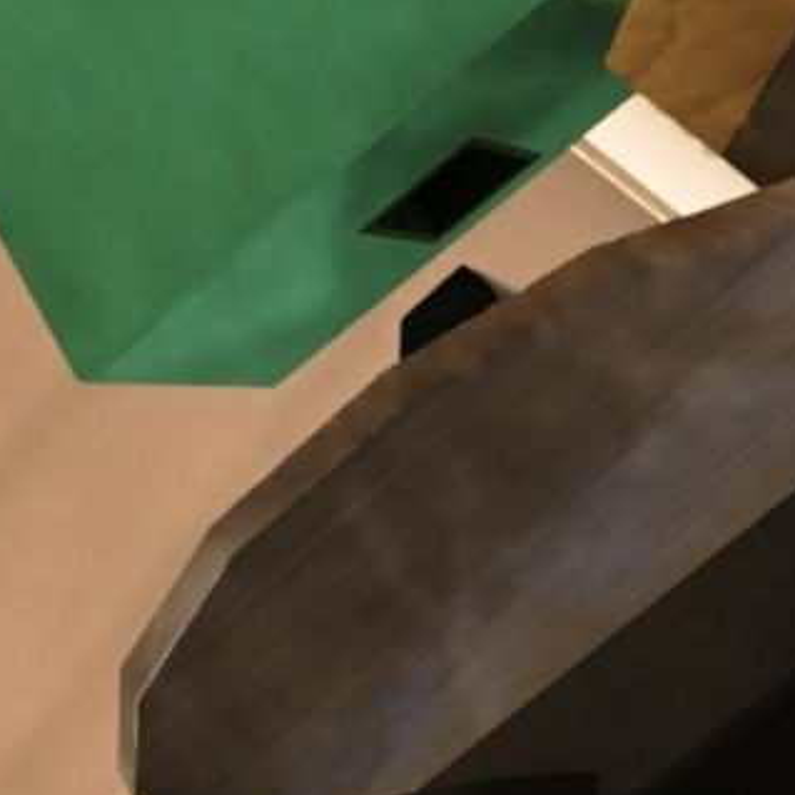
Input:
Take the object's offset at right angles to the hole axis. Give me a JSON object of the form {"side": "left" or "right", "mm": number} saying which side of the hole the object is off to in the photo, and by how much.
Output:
{"side": "left", "mm": 4.5}
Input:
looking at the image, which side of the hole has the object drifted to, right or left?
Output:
left
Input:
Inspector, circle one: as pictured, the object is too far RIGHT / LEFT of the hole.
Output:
Left
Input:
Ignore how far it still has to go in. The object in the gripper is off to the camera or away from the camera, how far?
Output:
Away from the camera, 3.5 mm.
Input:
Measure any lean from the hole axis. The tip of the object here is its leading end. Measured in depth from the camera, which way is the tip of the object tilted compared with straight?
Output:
Away from the camera
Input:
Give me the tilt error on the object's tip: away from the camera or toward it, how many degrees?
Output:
Away from the camera, 11°
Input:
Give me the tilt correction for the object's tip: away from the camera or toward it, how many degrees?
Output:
Toward the camera, 11°
